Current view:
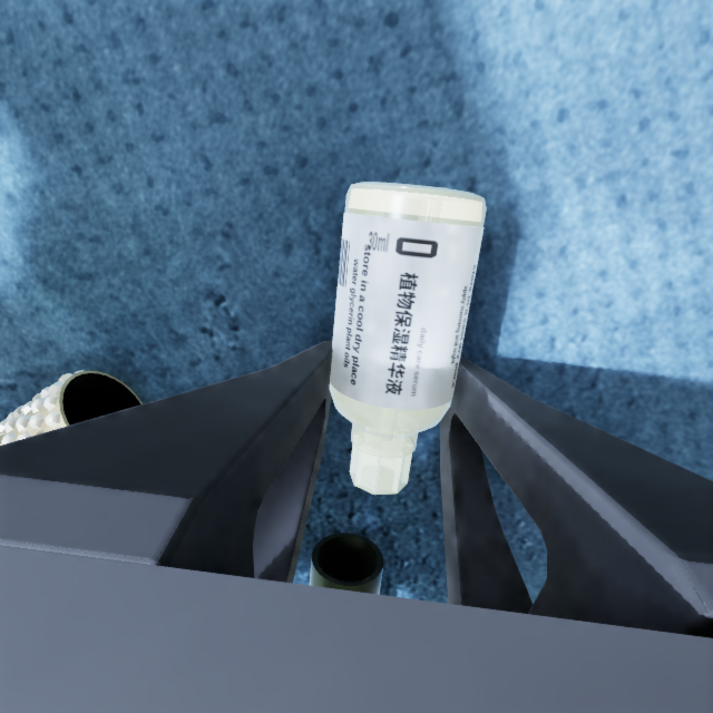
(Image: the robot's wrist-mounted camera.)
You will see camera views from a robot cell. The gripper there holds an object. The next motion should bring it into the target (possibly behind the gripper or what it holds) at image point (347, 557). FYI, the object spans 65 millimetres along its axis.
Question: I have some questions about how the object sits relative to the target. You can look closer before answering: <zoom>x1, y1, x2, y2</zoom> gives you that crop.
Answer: <zoom>170, 300, 540, 670</zoom>
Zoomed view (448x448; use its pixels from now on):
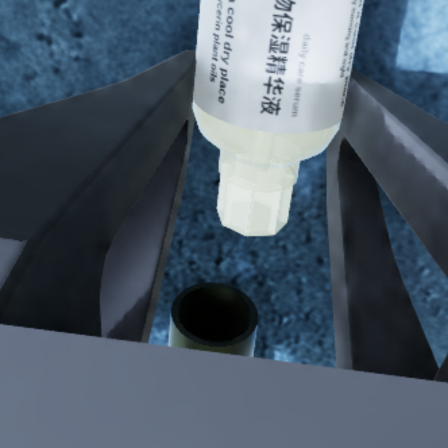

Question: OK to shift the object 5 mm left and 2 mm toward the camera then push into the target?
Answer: Yes. It's already straight, so go ahead.

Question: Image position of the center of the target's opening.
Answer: [214, 312]

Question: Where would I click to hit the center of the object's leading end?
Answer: [251, 215]

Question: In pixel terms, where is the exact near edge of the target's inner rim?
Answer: [210, 341]

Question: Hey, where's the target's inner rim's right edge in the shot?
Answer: [252, 317]

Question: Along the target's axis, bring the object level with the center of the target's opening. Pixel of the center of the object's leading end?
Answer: [239, 310]

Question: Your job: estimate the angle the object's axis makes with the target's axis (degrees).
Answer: 0
